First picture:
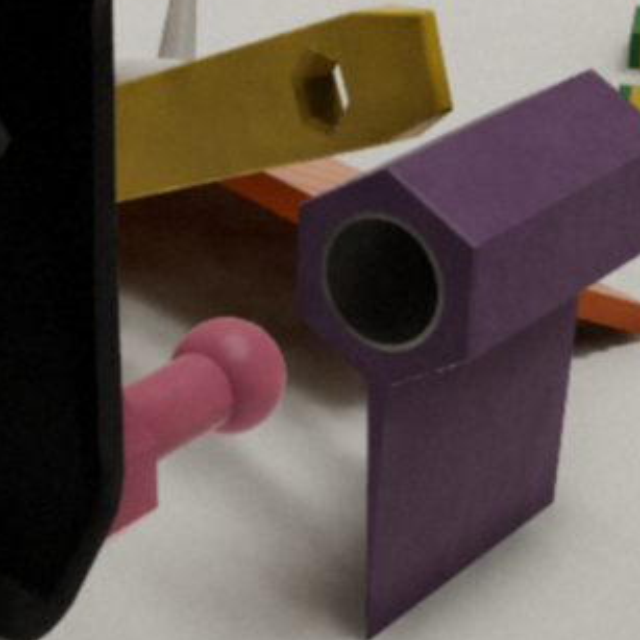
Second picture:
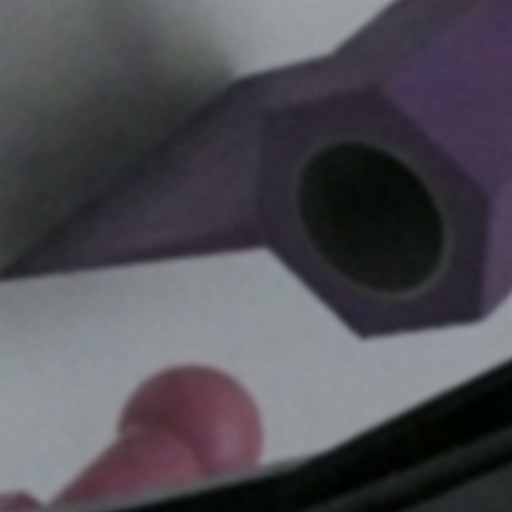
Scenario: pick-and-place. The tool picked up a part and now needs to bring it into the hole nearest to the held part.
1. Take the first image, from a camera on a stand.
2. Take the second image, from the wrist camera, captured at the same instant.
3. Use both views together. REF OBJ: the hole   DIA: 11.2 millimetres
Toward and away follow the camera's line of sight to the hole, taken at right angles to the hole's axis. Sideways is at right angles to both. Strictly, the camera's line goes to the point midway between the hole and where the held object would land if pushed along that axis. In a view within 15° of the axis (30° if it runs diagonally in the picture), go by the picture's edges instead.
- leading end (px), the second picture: [229, 400]
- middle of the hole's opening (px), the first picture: [381, 282]
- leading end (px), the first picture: [261, 357]
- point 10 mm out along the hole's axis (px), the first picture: [314, 318]
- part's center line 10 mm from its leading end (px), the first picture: [183, 401]
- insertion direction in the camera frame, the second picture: [0.48, -0.43, 0.77]
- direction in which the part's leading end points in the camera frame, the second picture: [0.48, -0.43, 0.76]
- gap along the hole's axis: 20.5 mm
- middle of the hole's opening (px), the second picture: [370, 217]
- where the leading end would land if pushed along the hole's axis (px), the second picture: [392, 245]
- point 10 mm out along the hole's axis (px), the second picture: [292, 289]
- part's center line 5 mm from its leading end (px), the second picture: [185, 442]
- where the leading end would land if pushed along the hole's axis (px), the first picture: [403, 278]
